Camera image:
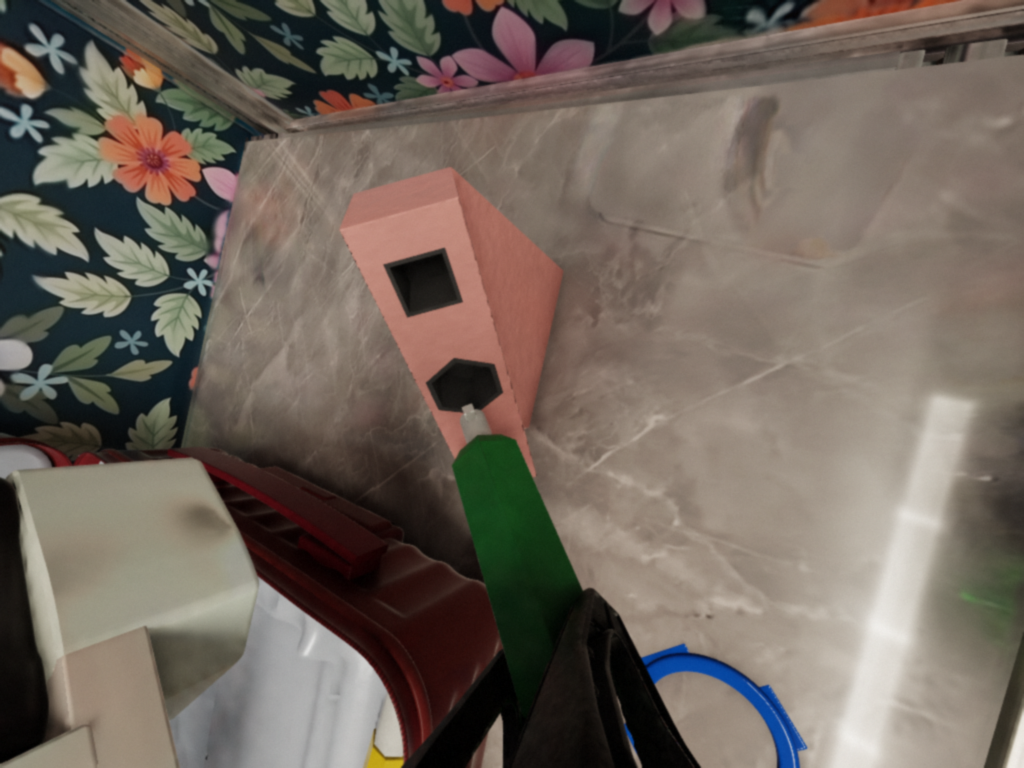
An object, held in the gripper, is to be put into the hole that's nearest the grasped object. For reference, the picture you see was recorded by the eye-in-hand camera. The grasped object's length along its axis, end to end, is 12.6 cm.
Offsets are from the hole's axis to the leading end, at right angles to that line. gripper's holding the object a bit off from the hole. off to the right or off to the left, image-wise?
to the right

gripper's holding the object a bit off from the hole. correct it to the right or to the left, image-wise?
to the left

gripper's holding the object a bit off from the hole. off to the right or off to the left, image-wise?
to the right

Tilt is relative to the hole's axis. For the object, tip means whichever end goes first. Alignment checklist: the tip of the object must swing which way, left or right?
right

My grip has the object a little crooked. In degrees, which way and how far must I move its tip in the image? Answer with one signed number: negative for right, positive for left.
-9°

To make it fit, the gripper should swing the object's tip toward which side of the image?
Right

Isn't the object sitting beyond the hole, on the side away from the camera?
Yes

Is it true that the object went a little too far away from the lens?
Yes

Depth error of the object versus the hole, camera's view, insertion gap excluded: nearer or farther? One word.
farther

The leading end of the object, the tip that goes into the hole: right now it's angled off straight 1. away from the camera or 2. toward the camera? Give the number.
2

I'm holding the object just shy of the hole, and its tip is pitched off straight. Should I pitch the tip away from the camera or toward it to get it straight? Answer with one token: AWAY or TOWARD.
AWAY
